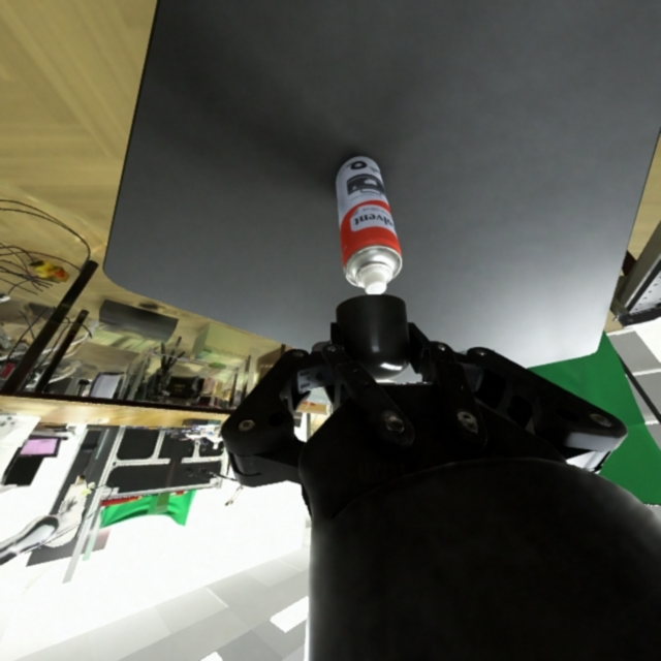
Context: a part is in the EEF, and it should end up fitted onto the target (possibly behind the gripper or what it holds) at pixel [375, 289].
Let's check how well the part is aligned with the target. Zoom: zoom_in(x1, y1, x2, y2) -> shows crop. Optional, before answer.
zoom_in(290, 250, 450, 410)
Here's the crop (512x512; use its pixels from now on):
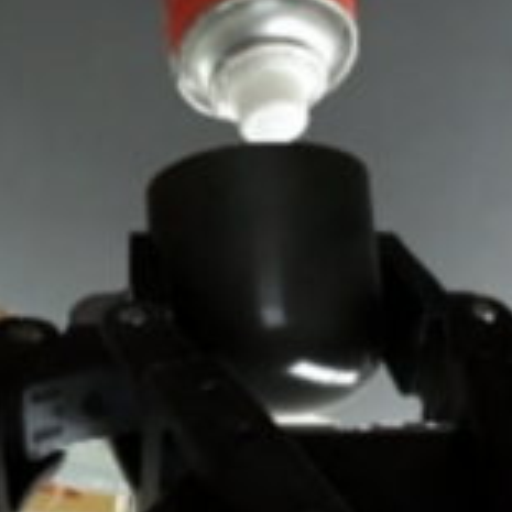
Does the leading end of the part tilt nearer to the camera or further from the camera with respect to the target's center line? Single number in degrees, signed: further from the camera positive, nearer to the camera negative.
-10
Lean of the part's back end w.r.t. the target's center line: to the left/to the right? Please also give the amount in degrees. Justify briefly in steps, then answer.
Leading end at (254, 189)
50 mm back along its center line: (269, 401)
If it were straight, that would be at (283, 392)
The difference has a component of 16.8 px to the left
At about 4.79 px/mm, that's 16.8 / 4.79 = 3.5 mm
Its back end leans asin(3.5 / 50) = 4° that way, so its leading end points to the right
Answer: 4° left
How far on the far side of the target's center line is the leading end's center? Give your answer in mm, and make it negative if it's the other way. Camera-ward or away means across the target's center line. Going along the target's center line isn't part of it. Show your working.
Leading end at (254, 189), target at (274, 126)
Gap along the axis ≈ 23.1 mm
Pushed straight on, it lands at (244, 114)
Its miss has a component of 17.6 px nearer to the camera
Scale that way ≈ 2.43 px/mm
Offset = 17.6 / 2.43 = 7.2 mm
Answer: -7.2
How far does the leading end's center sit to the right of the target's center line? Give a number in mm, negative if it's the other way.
-7.0
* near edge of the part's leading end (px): (243, 142)
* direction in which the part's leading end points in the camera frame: [-0.01, -0.95, 0.30]
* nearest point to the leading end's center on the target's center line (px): (286, 200)
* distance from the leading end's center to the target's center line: 10.1 mm
